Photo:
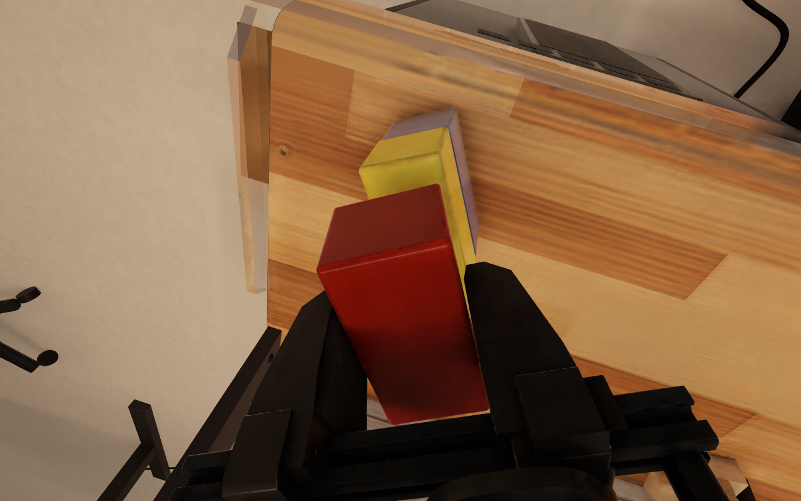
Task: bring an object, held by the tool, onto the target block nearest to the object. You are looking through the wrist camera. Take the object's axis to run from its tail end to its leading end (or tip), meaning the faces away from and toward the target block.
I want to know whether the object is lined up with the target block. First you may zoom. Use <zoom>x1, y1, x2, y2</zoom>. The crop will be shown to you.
<zoom>250, 40, 630, 420</zoom>
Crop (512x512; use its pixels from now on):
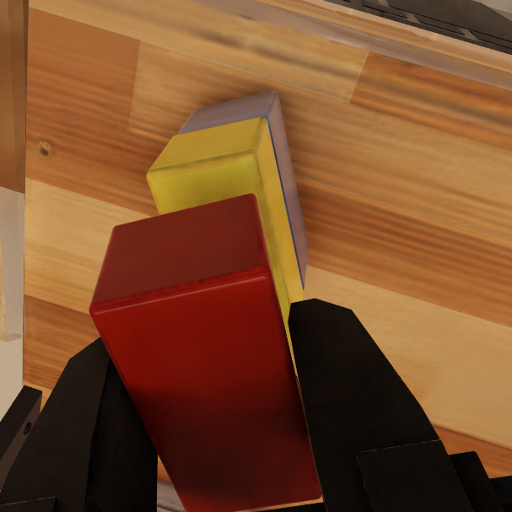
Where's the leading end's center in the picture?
(218, 322)
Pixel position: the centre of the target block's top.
(227, 268)
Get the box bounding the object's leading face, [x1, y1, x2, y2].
[111, 189, 302, 419]
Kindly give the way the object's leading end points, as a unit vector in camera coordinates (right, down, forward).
[0.00, -0.56, 0.83]
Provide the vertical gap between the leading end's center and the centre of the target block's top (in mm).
23
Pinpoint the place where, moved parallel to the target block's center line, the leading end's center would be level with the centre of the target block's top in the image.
(233, 268)
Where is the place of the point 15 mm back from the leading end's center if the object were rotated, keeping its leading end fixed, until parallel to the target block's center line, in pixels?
(205, 366)
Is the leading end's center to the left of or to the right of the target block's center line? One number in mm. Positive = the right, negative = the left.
1
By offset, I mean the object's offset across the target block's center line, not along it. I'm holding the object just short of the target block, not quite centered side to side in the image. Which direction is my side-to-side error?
Rightward.
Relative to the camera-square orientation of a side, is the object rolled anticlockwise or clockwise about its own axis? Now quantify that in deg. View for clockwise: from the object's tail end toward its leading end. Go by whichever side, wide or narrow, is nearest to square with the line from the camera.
12° anticlockwise
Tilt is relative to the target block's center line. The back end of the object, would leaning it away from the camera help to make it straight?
Yes
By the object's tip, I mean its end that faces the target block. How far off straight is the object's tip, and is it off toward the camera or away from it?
3°, away from the camera
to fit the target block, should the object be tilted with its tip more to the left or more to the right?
right
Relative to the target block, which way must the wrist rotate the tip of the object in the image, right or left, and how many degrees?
Right, 11 degrees
